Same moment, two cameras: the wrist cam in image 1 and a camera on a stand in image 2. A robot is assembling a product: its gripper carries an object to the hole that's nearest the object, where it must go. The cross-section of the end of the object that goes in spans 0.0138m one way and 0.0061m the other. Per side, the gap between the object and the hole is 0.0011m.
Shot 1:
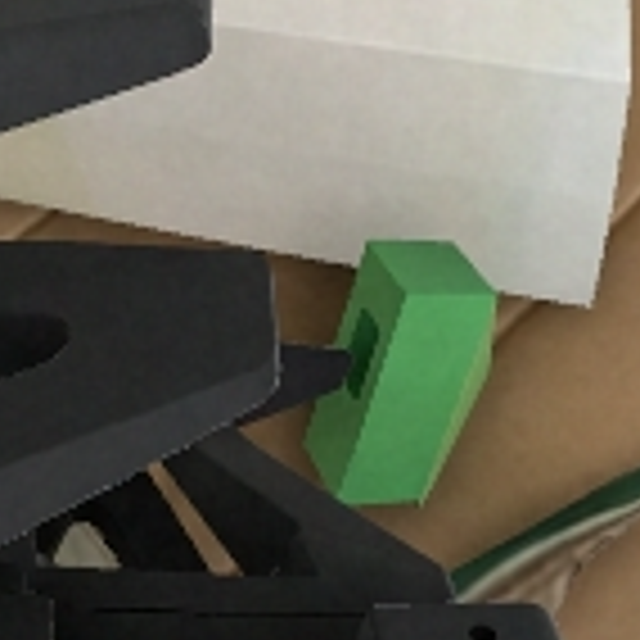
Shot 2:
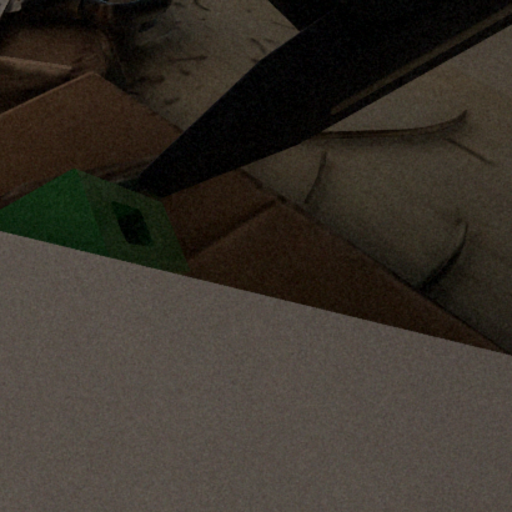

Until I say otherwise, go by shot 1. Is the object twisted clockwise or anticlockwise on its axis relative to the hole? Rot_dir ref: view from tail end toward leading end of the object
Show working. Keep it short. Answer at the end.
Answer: Across its leading end, its midline runs from [343, 361] to [351, 375]
Matched to the hole, that would run from [342, 363] to [352, 374]
So it's rolled about 11° clockwise
Answer: clockwise

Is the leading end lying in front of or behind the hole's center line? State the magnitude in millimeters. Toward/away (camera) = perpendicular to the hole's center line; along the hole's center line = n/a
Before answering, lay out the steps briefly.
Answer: Shot 1: leading end at [347, 368], hole at [359, 354]
Shot 2: leading end at [145, 189], hole at [133, 225]
Let g be the gap along the axis, d the offset away from shot 1's camera, and s the offset downward in shot 1
s ≈ 2.6 mm
In shot 1 it looks 2.2 mm out along the axis: 0.89 g + 0.46 d = 2.2
In shot 2 it looks -5.0 mm across the axis (down is positive): 0.92 d - 0.39 s = -5.0
Solving: g = 4.7 mm, d = -4.3 mm
Answer: 4.3 mm in front

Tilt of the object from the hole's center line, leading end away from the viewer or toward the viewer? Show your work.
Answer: Leading end at [347, 368]
10 mm back along its center line: [296, 376]
If it were straight, that would be at [295, 369]
The difference has a component of 1.3 px toward the viewer
At about 2.44 px/mm, that's 1.3 / 2.44 = 0.5 mm
Its tail end leans asin(0.5 / 10) = 3° that way, so its leading end points away from the viewer
Answer: away

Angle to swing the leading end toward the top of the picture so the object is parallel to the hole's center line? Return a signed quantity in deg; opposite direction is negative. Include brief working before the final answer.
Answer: Leading end at [347, 368]
10 mm back along its center line: [296, 376]
If it were straight, that would be at [295, 369]
The difference has a component of 6.8 px toward the bottom of the picture
At about 5.87 px/mm, that's 6.8 / 5.87 = 1.2 mm
Its tail end leans asin(1.2 / 10) = 7° that way, so its leading end points toward the top of the picture
Answer: -7

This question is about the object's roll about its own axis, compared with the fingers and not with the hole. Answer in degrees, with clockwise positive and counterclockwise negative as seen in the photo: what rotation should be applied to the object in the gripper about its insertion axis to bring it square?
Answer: -9°
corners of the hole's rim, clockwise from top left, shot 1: [363, 303], [381, 329], [356, 403], [339, 376]
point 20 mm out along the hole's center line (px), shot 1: [256, 354]
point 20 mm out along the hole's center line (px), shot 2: [236, 175]
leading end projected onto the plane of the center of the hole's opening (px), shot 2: [123, 200]
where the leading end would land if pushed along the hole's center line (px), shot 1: [371, 368]
